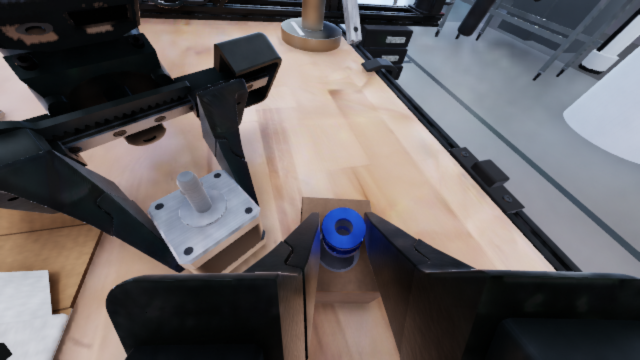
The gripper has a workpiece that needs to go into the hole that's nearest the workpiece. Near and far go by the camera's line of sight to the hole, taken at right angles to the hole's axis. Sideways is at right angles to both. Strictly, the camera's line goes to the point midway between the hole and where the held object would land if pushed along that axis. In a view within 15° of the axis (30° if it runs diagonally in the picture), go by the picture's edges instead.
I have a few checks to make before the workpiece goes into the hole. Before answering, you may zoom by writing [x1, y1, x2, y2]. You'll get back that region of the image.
[280, 190, 380, 290]
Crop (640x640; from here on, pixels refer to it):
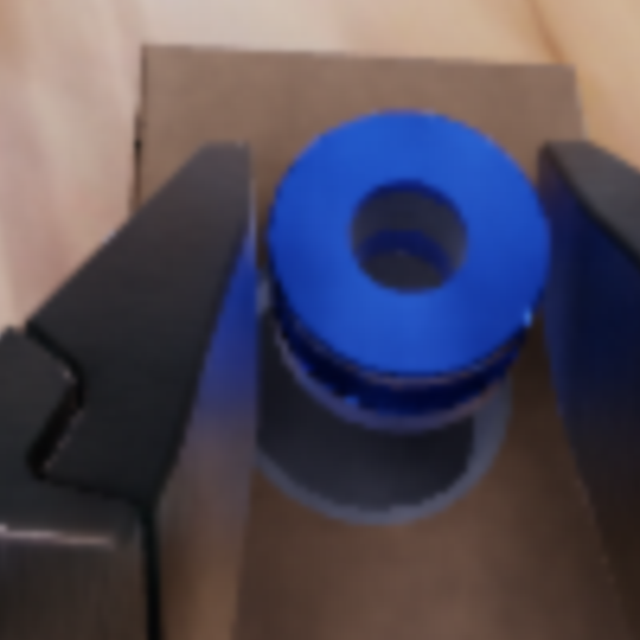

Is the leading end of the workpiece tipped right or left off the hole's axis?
Right

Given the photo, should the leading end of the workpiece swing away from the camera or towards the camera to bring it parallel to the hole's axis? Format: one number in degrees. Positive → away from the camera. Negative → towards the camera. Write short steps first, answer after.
Leading end at (397, 303)
10 mm back along its center line: (404, 256)
If it were straight, that would be at (423, 247)
The difference has a component of 15.5 px towards the camera
At about 12.11 px/mm, that's 15.5 / 12.11 = 1.3 mm
Its top leans asin(1.3 / 10) = 7° that way, so its leading end points away from the camera
Answer: -7

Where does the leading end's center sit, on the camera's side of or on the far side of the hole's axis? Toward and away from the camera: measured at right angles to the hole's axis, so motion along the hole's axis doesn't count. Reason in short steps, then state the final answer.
Leading end at (397, 303), hole at (365, 369)
Gap along the axis ≈ 8.2 mm
Pushed straight in, it lands at (378, 343)
Its miss has a component of 29.1 px away from the camera
Scale that way ≈ 11.24 px/mm
Offset = 29.1 / 11.24 = 2.6 mm
Answer: Far side

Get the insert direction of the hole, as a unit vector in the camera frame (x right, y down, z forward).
[-0.11, 0.62, 0.78]

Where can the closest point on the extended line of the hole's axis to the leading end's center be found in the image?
(383, 330)
